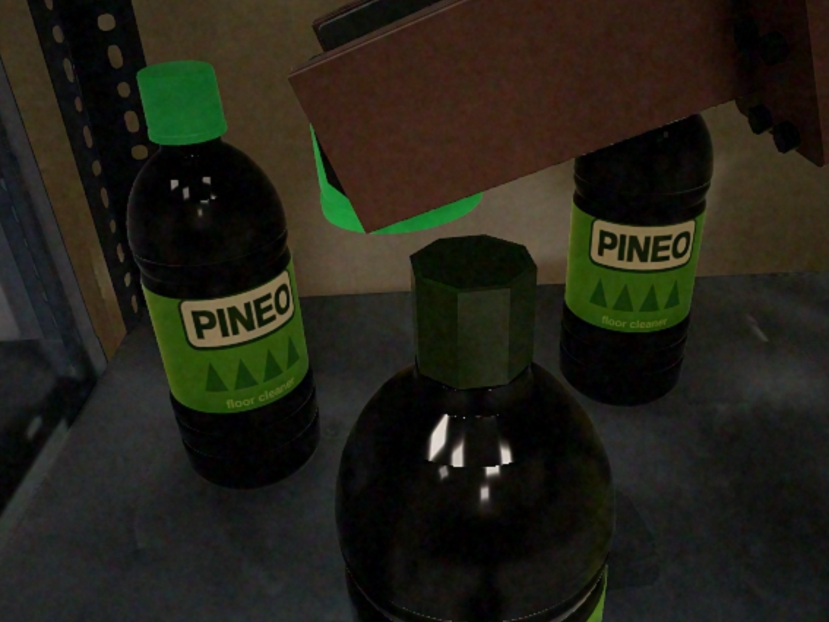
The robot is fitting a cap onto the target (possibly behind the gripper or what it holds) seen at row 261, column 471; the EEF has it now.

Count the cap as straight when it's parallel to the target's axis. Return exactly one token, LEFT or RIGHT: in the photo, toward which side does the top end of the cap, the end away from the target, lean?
LEFT
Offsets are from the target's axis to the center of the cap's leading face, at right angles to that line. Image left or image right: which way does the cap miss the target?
Image left
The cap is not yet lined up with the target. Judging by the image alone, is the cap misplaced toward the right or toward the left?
Toward the left
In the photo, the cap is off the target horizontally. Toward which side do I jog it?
The right side
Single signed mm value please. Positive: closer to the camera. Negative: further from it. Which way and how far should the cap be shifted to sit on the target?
4.4
